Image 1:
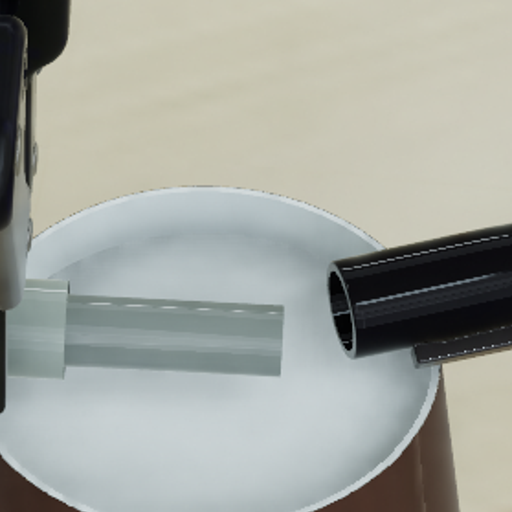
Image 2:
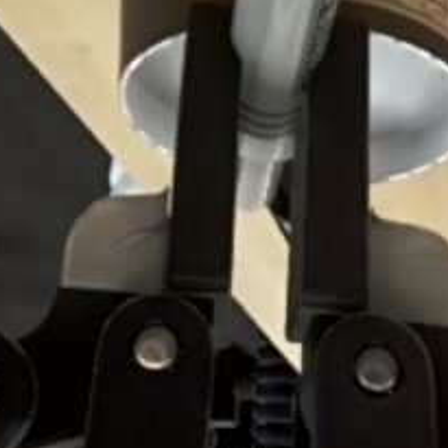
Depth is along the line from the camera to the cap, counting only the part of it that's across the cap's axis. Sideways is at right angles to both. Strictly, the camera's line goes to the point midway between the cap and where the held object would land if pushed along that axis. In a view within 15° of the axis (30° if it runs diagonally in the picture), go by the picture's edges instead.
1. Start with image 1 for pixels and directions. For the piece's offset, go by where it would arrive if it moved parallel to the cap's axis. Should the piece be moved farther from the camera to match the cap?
Yes
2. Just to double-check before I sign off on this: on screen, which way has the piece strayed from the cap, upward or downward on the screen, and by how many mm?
Downward, 2 mm
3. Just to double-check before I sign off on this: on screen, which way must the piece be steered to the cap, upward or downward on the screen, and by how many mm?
Upward, 2 mm
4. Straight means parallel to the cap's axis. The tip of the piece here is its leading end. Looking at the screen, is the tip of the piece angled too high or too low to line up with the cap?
Too low
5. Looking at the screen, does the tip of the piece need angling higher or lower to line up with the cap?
Higher
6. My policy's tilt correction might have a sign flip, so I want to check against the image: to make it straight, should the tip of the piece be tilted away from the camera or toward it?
The tip should be tilted away from the camera.
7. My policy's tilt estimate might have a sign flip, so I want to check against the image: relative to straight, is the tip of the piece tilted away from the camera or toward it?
The tip is tilted toward the camera.
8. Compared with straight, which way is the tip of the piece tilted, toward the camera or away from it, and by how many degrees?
Toward the camera, 10.3°
